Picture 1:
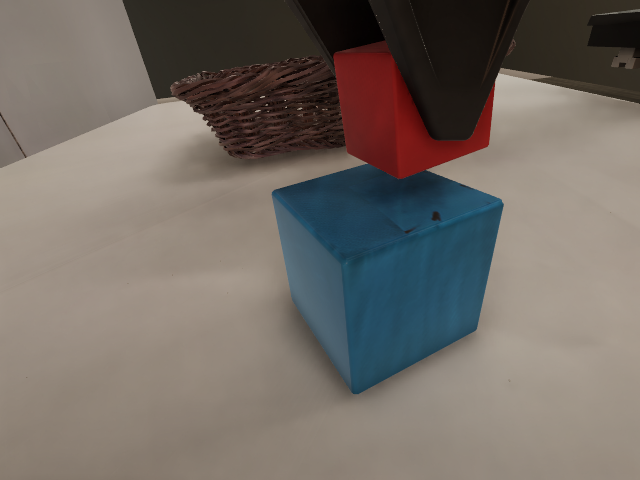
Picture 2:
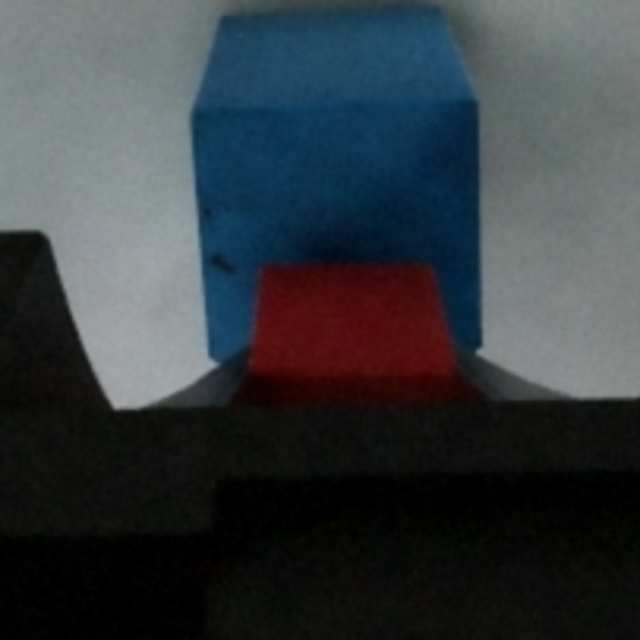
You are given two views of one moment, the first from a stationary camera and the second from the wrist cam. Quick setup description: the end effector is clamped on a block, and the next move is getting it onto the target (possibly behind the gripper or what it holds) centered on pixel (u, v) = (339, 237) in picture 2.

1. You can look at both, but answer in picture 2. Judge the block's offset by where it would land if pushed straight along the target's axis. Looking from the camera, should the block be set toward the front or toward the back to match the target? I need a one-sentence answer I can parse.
It should be set toward the front.
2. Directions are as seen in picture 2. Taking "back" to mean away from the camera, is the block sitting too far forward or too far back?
too far back
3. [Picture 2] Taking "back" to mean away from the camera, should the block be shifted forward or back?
forward
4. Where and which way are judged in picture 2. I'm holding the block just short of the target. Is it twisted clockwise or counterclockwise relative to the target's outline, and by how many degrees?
Clockwise, 2 degrees.
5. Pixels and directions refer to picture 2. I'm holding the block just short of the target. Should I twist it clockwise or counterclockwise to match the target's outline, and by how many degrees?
Counterclockwise, 2 degrees.
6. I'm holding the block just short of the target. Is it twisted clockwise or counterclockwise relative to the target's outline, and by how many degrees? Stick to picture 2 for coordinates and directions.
Clockwise, 2 degrees.
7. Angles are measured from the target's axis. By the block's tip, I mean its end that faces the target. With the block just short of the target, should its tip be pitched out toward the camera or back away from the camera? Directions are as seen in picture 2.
Out toward the camera
